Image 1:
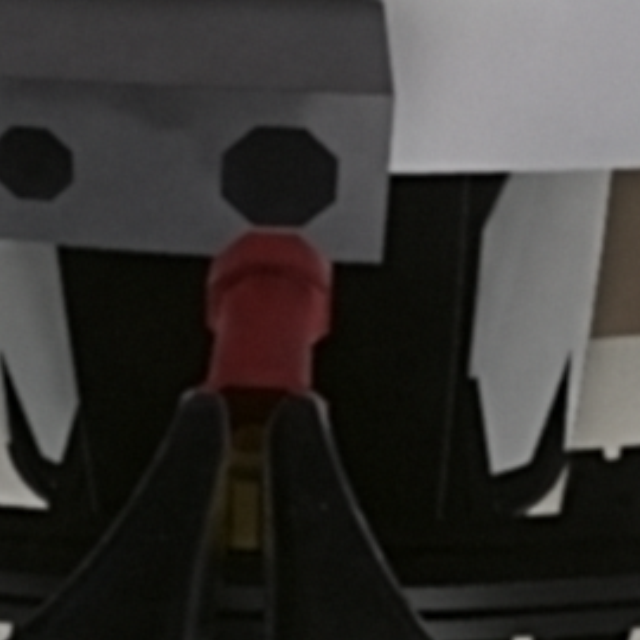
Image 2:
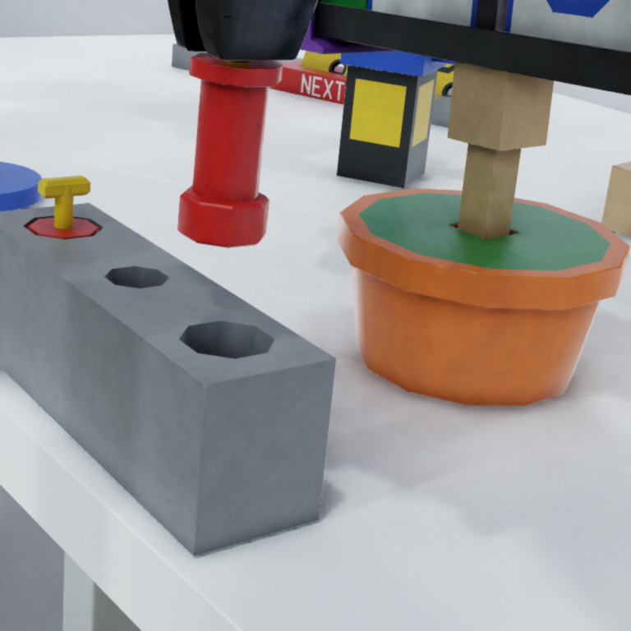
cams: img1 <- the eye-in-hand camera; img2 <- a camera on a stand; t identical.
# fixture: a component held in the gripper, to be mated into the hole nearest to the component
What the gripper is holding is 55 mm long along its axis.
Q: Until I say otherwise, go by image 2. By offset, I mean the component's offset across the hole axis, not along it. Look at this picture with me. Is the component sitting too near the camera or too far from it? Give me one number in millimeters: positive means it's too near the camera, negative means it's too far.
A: +2.0 mm

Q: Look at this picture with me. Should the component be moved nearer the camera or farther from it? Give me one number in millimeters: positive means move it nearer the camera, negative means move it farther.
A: -2.0 mm

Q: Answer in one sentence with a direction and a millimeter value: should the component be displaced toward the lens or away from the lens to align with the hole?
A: It should be displaced 2.0 mm away from the lens.

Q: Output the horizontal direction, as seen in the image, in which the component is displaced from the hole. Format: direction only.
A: left
